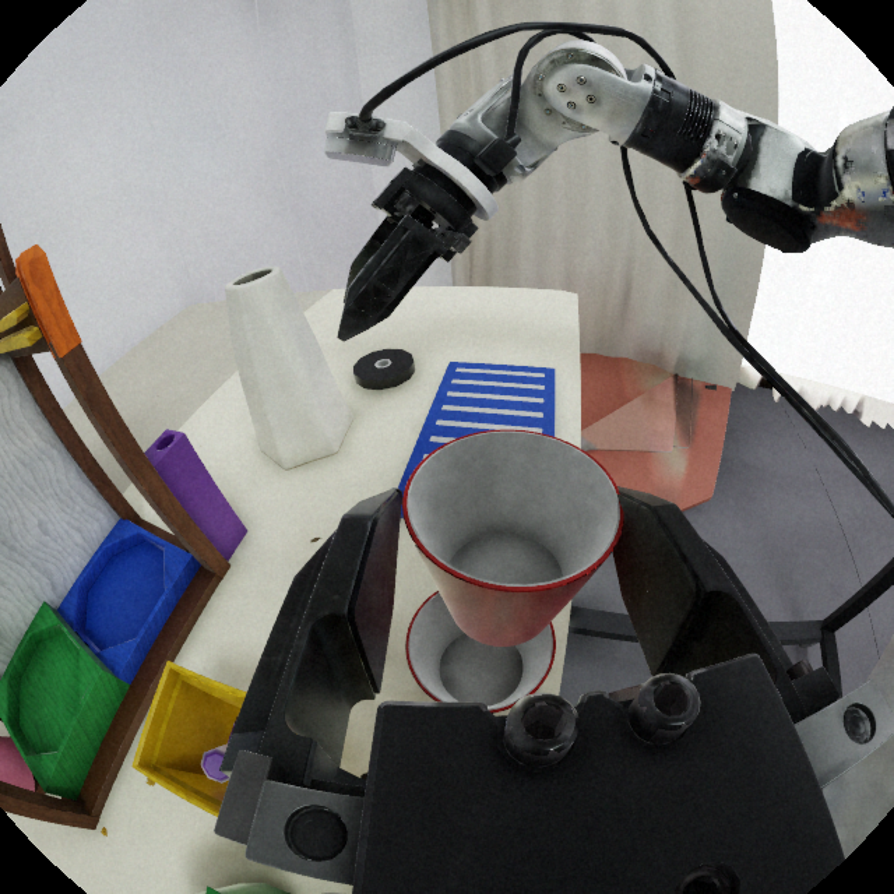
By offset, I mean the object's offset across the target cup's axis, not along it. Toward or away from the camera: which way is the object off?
Away from the camera
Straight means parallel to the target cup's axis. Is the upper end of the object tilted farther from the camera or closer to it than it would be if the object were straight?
farther
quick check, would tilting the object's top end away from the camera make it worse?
yes
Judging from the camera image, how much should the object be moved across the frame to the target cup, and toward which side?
6.7 mm toward the left
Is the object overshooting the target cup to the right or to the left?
right
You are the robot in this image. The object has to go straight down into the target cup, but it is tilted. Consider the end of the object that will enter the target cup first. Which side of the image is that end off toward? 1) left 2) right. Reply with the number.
1
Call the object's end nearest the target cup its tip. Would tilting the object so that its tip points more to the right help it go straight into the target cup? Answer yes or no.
yes
